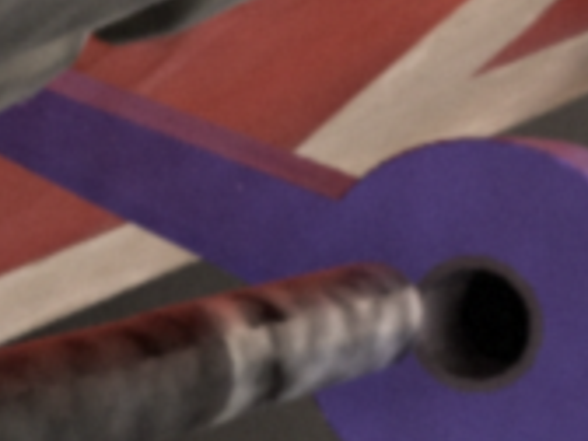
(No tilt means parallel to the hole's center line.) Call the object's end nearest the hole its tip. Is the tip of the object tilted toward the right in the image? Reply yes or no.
yes

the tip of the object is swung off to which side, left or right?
right

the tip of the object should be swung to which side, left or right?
left

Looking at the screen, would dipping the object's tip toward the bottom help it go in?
Yes

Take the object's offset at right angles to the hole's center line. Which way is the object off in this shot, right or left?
It's off to the left.

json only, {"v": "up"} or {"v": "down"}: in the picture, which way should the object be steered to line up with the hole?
{"v": "down"}

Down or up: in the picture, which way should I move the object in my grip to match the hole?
down
